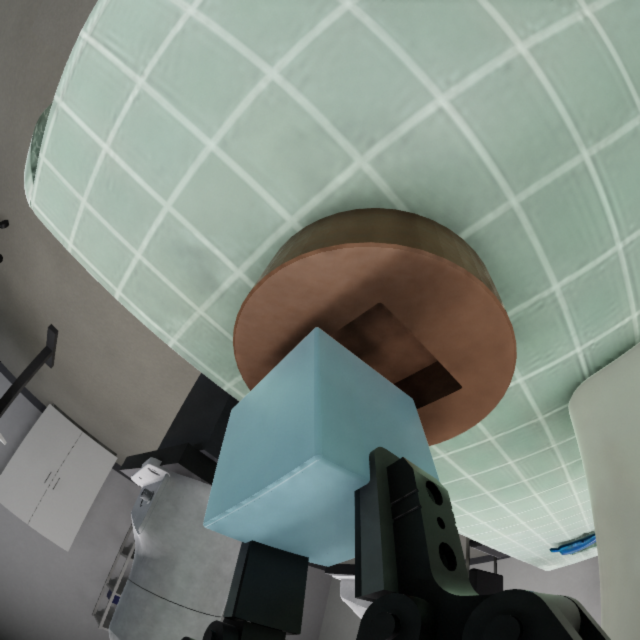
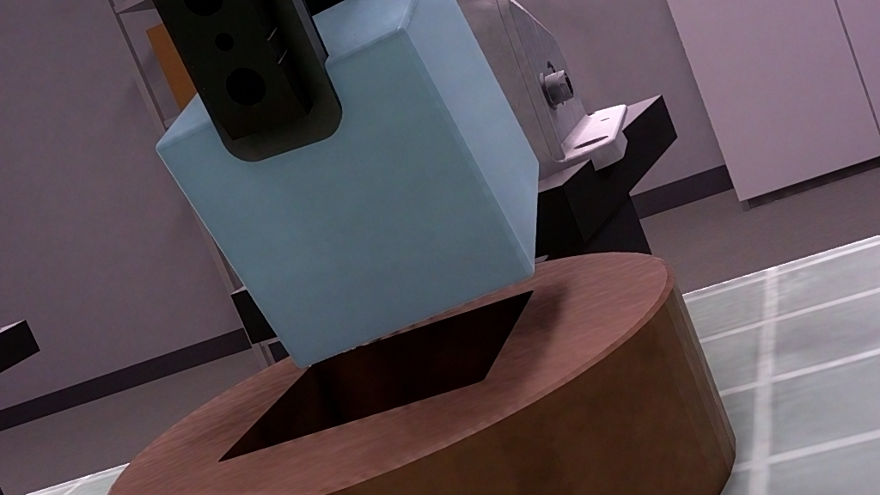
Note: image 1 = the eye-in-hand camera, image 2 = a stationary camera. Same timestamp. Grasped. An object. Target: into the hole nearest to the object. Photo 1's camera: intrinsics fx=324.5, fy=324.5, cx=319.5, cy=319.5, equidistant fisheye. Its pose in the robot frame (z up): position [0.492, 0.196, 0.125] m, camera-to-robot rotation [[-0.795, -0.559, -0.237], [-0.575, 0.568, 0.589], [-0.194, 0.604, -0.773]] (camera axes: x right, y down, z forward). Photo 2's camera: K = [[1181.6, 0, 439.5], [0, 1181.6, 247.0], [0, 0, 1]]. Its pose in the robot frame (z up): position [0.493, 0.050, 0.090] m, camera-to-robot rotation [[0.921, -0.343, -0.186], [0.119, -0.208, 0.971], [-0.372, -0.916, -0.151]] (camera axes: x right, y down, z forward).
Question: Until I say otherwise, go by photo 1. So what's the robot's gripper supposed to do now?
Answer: Tilt the object's back end 11 degrees to the left and 10 degrees further from the camera, pivoting on its leading end. Twist it 2 degrees clockwise, as seen from its back end. Move the object 18 mm to the right and 2 mm nearer to the camera. Then guide it straight in.
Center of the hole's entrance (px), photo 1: [371, 380]
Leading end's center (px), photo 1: [321, 406]
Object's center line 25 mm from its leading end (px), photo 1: [323, 458]
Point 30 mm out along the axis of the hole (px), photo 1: [363, 442]
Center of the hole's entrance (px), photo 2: [387, 369]
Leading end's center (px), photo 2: [427, 261]
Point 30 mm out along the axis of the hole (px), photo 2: [329, 232]
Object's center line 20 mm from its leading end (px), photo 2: [380, 180]
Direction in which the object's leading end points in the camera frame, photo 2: [0.46, 0.81, 0.37]
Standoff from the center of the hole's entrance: 16 mm
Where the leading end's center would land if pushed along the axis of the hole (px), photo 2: [456, 332]
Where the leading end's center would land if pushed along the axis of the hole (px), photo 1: [329, 375]
